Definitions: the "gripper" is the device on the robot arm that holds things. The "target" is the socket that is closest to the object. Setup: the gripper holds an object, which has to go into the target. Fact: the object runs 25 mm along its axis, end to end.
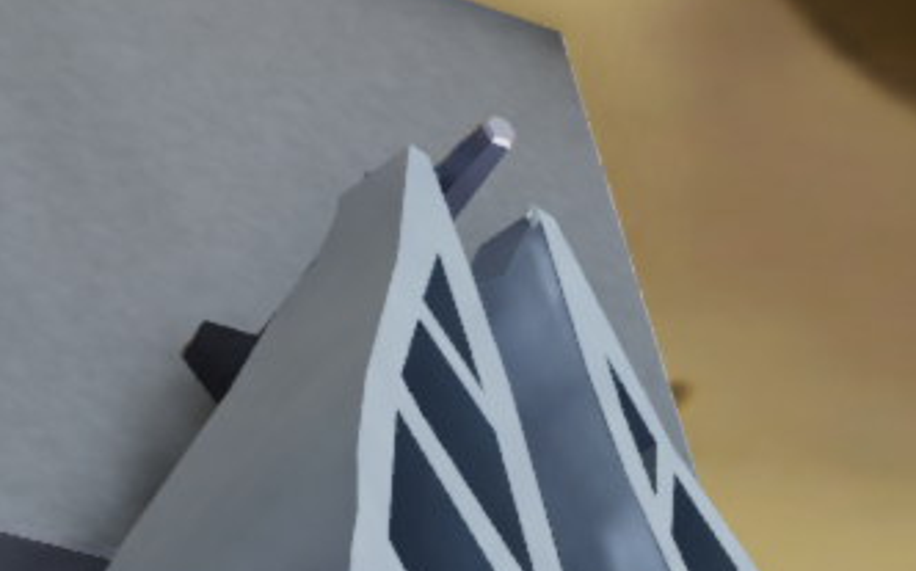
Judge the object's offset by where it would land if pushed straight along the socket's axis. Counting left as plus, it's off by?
-2.6 mm

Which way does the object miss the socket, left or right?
right

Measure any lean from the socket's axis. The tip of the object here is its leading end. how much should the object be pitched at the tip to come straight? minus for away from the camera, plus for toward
+9.0°

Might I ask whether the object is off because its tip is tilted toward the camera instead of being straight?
No

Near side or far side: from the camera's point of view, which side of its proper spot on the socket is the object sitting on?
Near side

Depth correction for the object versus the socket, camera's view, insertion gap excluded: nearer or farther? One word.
farther

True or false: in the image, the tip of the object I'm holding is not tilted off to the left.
False

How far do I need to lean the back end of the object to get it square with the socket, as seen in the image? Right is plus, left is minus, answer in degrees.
-3.6°
